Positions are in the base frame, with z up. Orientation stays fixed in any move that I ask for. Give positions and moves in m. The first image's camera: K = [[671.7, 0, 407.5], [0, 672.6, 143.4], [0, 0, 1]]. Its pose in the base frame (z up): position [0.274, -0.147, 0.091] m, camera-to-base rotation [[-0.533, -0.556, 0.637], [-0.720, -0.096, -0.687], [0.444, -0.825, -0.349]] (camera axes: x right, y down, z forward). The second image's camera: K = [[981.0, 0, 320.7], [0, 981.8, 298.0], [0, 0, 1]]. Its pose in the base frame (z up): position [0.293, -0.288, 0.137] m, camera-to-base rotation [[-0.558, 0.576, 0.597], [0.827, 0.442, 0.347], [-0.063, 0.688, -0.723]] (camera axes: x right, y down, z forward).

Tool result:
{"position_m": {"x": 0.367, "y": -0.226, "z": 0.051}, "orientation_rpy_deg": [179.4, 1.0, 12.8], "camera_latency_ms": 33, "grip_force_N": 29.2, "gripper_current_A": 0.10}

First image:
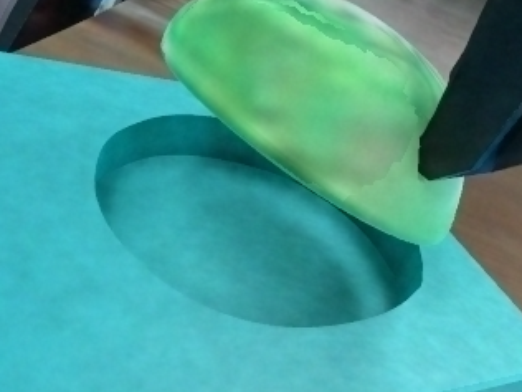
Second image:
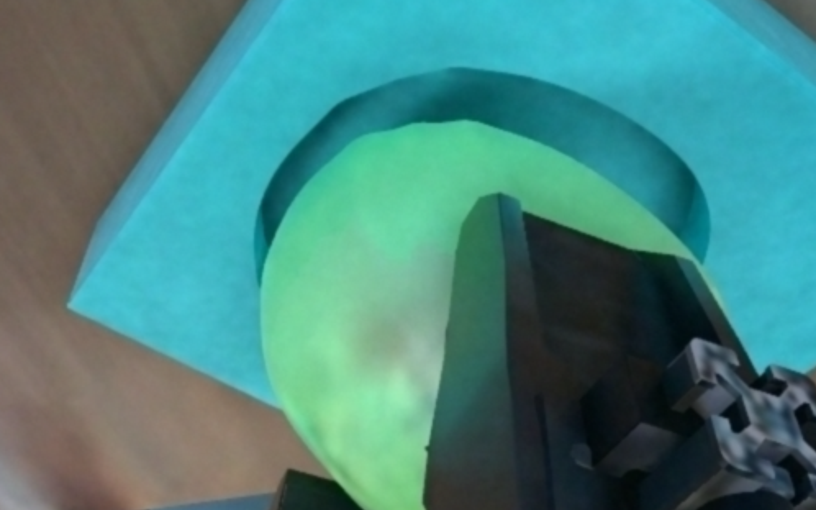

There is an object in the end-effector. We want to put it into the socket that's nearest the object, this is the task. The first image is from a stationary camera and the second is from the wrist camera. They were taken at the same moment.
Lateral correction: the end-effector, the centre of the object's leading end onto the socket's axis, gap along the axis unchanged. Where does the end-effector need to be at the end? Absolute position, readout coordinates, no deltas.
{"x": 0.368, "y": -0.227, "z": 0.051}

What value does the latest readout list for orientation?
[179.4, 1.0, 12.8]

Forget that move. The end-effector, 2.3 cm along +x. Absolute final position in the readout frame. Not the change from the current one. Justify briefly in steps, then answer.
Now at {"x": 0.367, "y": -0.226, "z": 0.051}
Move by {"x": 0.023, "y": 0.000, "z": 0.000}
x: 0.367 + 0.023 = 0.390
y: -0.226 + 0.000 = -0.226
z: 0.051 + 0.000 = 0.051
Answer: {"x": 0.390, "y": -0.226, "z": 0.051}
